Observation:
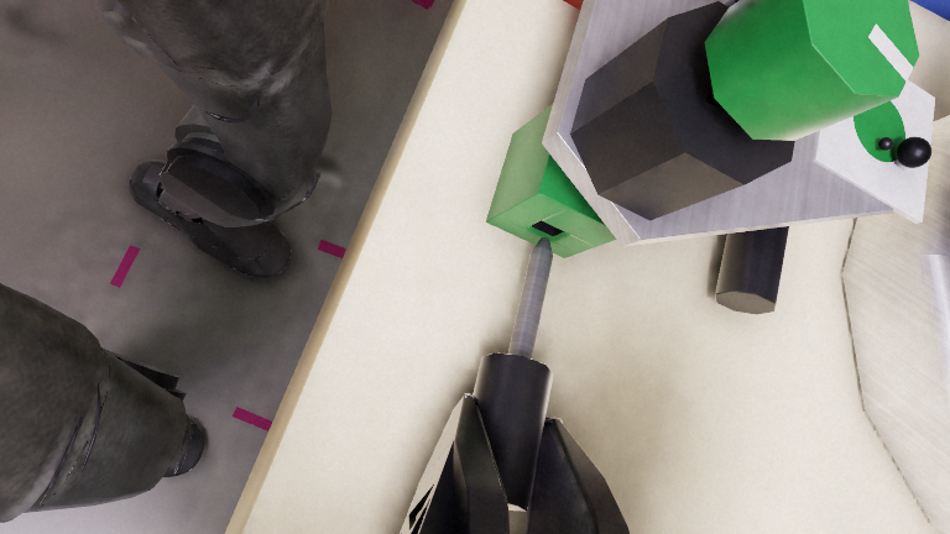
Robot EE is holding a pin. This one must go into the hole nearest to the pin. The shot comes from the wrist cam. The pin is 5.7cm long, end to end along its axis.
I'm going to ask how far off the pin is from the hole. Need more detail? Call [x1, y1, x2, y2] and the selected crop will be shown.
[420, 200, 600, 380]
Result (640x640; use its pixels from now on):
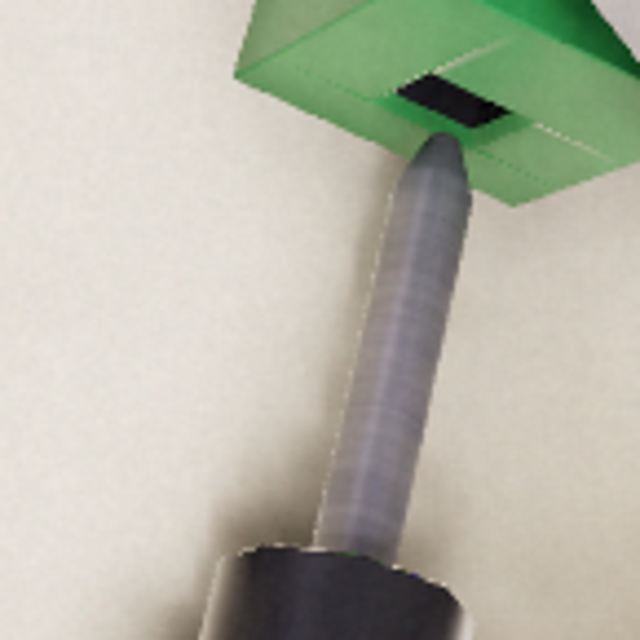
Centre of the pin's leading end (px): (445, 136)
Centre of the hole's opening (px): (452, 108)
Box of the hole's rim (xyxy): [387, 75, 520, 139]
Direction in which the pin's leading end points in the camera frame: [0.23, -0.90, 0.37]
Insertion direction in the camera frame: [0.29, -0.90, 0.32]
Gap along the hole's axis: 2.0 mm
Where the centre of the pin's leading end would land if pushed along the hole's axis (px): (453, 108)
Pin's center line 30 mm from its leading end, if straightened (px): (311, 597)

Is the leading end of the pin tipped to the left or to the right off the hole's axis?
Left

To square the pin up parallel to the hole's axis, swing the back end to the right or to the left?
Left

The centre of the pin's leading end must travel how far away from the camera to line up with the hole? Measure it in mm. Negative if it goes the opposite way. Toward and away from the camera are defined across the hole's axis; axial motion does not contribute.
0.1
